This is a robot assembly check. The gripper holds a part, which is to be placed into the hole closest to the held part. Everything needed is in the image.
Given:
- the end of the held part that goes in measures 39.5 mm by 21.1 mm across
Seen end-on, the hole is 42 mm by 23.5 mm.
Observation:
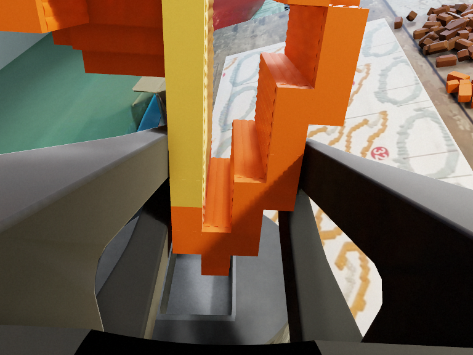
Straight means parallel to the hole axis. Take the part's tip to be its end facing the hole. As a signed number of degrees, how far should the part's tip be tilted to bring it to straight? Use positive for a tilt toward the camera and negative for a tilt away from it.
-7°
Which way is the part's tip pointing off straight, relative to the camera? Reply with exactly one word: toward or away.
toward
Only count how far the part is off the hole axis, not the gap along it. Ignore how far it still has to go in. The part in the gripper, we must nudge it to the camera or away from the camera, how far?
Away from the camera, 9 mm.
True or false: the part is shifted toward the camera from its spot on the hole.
True
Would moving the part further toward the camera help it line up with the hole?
No
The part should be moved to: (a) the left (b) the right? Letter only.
a
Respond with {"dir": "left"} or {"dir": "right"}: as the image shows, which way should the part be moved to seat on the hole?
{"dir": "left"}
